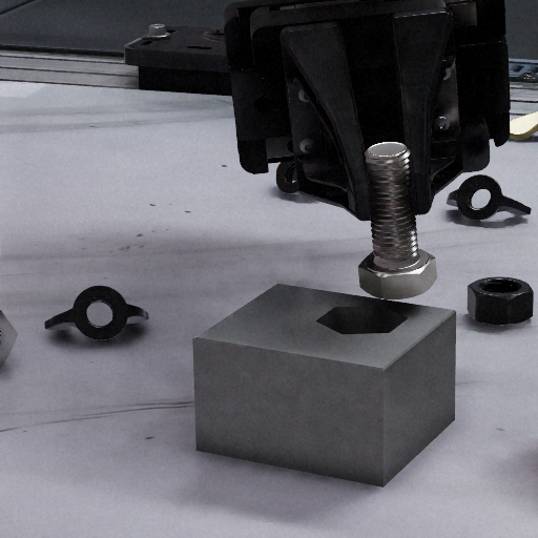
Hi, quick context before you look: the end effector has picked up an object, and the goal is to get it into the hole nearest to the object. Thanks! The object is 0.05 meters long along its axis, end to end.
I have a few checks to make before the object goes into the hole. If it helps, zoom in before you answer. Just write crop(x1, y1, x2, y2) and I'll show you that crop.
crop(248, 70, 538, 360)
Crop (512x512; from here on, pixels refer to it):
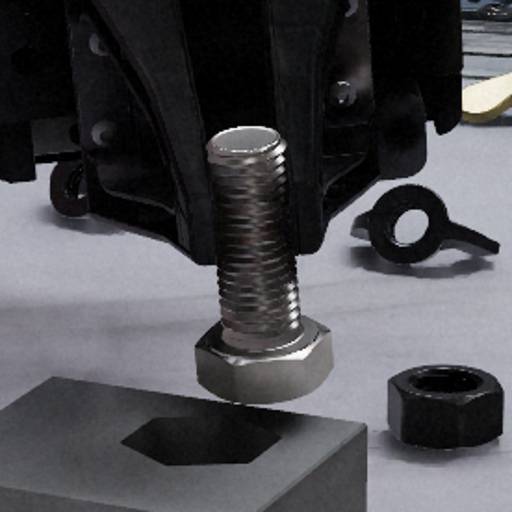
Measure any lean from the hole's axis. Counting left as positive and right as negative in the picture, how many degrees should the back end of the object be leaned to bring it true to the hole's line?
-5°
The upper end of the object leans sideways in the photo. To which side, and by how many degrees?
Left, 5°
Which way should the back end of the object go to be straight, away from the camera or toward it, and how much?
Away from the camera, 6 degrees.
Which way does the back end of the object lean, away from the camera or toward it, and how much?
Toward the camera, 6 degrees.
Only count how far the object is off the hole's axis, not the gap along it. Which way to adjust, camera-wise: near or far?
Near.
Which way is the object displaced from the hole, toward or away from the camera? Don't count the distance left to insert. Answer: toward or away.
away
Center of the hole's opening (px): (200, 440)
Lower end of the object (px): (266, 380)
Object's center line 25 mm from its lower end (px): (255, 261)
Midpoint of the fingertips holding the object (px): (254, 225)
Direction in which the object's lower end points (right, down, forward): [0.11, 0.91, 0.41]
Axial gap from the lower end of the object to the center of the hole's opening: 6.1 mm
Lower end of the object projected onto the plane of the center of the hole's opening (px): (266, 410)
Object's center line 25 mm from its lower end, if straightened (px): (266, 256)
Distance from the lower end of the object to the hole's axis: 21.1 mm
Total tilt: 7°
